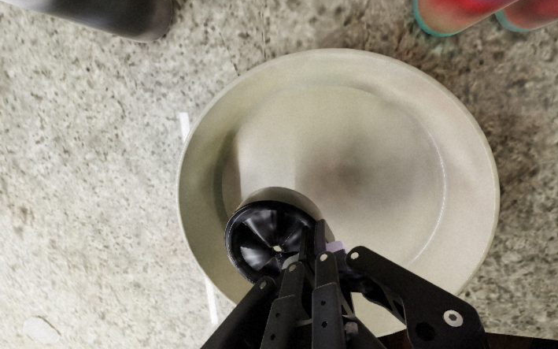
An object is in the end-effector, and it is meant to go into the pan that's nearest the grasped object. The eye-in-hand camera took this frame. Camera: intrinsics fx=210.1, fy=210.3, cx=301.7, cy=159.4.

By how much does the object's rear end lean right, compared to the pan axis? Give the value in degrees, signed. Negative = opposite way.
-1

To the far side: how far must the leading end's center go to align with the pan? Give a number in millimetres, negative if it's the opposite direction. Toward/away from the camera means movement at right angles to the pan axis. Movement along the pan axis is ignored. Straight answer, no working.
-15.3

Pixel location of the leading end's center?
[281, 229]

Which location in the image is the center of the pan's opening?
[324, 222]

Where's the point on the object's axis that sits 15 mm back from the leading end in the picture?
[277, 239]

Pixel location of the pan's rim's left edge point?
[178, 193]

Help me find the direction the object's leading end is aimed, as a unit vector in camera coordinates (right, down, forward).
[0.12, -0.28, 0.95]

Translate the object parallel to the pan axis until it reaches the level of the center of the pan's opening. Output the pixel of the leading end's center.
[281, 228]

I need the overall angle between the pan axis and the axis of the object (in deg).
2
